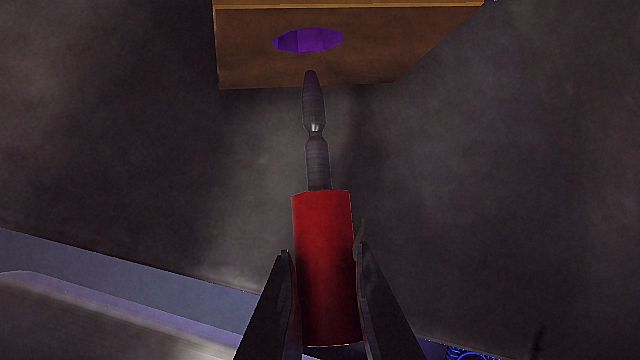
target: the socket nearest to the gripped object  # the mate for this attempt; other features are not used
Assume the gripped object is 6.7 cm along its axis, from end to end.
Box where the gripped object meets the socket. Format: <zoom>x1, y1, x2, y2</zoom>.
<zoom>170, 0, 500, 330</zoom>
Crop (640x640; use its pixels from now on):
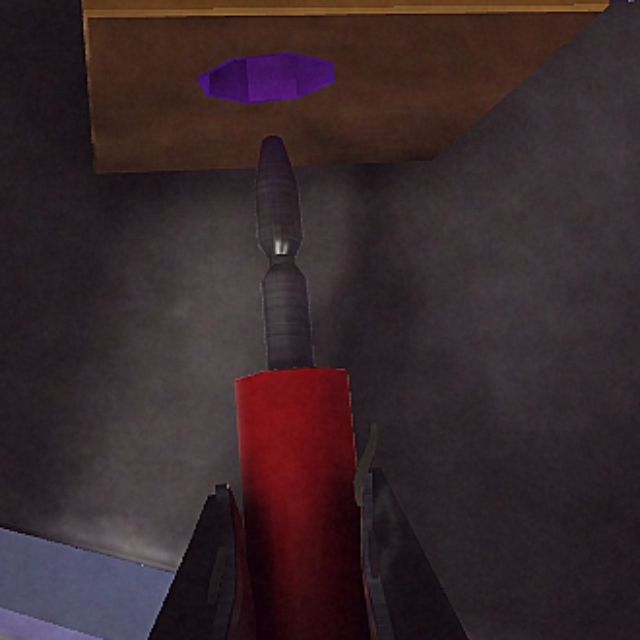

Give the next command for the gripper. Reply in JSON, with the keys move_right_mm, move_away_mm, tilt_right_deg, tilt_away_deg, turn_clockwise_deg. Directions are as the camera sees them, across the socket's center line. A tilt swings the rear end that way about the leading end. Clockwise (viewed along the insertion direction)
{"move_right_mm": 0.1, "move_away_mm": -7.9, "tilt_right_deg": 0, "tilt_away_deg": 7, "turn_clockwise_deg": 0}

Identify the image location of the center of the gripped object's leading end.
(271, 138)

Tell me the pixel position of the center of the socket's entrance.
(267, 79)

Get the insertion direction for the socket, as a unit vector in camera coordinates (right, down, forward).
[-0.09, -0.99, 0.07]

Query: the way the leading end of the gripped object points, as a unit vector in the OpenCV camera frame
[-0.08, -0.98, 0.20]

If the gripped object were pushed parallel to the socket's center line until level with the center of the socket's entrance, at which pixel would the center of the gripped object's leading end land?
(268, 100)
